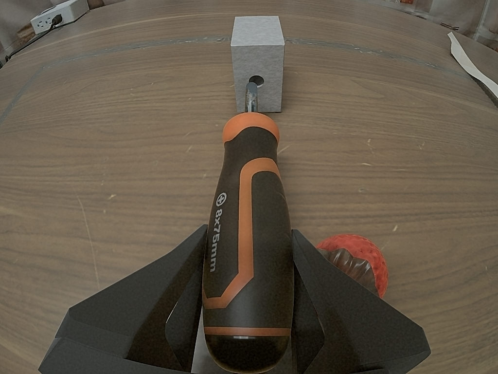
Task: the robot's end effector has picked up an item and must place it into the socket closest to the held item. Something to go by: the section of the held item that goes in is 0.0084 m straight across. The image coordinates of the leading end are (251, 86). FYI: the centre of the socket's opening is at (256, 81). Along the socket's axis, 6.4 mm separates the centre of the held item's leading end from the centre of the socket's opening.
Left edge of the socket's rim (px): (248, 81)
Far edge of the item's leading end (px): (251, 91)
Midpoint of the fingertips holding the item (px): (249, 237)
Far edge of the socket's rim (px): (256, 87)
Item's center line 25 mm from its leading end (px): (251, 107)
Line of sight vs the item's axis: 32.9 deg
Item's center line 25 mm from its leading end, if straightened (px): (251, 109)
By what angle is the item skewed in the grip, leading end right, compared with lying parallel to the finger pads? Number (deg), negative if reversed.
-2.2
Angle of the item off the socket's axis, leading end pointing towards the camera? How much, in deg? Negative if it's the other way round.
-3.1
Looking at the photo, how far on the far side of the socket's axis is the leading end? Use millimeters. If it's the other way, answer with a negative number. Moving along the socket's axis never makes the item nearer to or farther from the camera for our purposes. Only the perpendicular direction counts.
0.2
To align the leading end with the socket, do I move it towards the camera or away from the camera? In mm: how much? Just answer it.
0.2 mm towards
